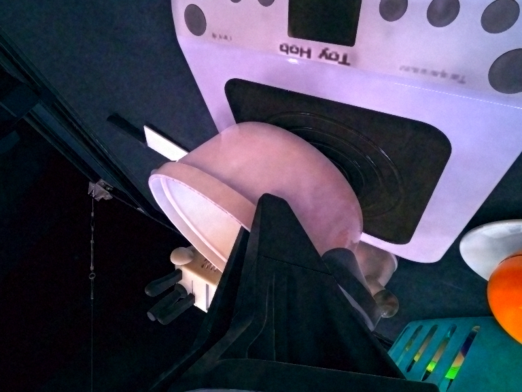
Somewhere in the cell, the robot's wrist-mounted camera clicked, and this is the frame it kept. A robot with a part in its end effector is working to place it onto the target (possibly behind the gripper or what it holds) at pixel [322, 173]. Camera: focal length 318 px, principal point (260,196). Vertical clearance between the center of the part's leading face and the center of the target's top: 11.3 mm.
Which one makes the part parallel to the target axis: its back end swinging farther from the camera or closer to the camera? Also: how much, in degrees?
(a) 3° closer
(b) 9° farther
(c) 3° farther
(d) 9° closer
c
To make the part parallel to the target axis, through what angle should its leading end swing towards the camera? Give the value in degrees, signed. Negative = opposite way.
+3
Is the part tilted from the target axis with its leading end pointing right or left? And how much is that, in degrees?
Right, 8°
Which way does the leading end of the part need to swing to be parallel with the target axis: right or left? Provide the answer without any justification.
Left
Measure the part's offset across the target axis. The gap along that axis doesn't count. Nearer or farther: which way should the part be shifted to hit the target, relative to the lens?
Nearer
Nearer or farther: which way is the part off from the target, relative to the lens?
Farther
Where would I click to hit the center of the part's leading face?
(291,185)
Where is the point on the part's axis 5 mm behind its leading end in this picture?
(286,190)
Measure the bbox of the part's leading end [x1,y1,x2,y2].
[232, 120, 362, 237]
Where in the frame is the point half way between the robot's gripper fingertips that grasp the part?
(267,205)
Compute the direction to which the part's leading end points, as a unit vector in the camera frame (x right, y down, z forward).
[0.61, -0.69, 0.40]
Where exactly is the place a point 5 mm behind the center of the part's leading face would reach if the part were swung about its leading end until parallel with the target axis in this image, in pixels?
(287,191)
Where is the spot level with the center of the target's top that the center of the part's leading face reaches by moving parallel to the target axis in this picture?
(299,171)
